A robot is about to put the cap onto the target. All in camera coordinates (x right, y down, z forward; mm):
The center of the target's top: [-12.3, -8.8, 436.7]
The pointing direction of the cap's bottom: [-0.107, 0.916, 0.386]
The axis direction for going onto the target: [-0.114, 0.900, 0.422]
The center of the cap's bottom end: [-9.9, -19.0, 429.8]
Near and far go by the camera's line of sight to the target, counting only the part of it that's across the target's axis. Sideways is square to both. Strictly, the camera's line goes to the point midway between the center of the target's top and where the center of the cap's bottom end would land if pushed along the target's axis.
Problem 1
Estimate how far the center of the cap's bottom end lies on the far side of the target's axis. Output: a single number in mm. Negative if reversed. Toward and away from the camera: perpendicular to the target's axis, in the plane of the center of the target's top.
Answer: -1.9

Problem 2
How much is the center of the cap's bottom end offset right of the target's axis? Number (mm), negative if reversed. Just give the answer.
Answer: 1.0

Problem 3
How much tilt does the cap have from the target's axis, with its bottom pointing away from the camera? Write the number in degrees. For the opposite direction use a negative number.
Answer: -2
